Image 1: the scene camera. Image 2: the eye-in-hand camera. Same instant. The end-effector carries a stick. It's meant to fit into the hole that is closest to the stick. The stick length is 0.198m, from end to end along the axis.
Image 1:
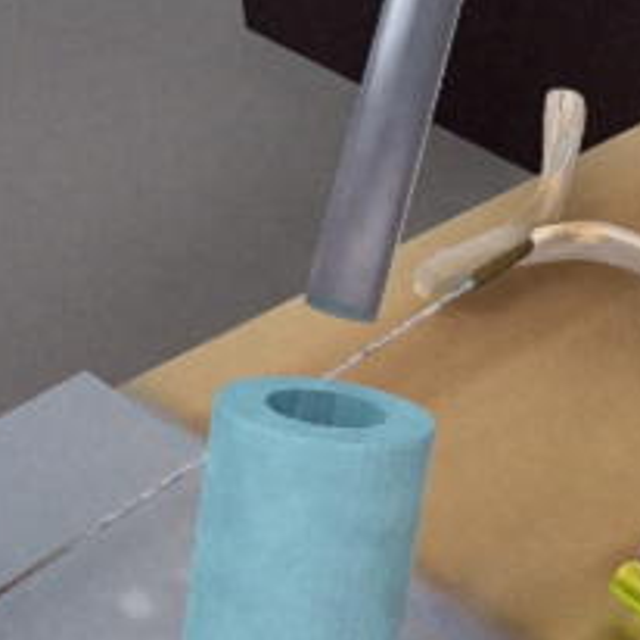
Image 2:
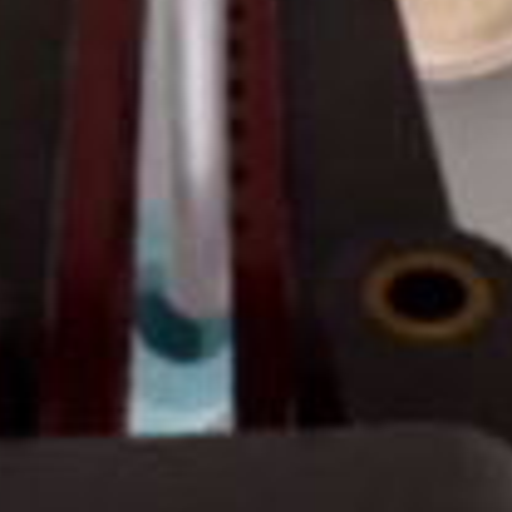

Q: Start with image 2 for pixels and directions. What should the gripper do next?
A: Tilt the stick's back end 10° to the right and 21° toward the bottom of the picture, pivoting on its leading end. Then guide it straight in.
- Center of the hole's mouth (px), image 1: [326, 408]
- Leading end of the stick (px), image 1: [340, 311]
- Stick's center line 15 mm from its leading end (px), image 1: [382, 155]
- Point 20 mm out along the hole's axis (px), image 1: [357, 191]
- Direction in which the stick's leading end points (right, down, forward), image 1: [-0.24, 0.95, -0.20]
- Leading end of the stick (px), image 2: [201, 287]
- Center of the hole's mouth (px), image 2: [185, 303]
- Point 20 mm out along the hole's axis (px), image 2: [218, 262]
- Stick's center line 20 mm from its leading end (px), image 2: [197, 164]
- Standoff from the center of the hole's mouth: 9.1 mm
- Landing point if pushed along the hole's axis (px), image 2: [187, 304]
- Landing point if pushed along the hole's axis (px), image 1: [326, 408]

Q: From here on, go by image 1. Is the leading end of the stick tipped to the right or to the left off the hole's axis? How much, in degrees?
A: 7° left

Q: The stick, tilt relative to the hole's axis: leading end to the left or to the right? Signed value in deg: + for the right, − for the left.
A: -7

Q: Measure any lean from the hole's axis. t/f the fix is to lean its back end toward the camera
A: true

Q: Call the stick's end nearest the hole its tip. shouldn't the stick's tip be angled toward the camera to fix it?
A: no
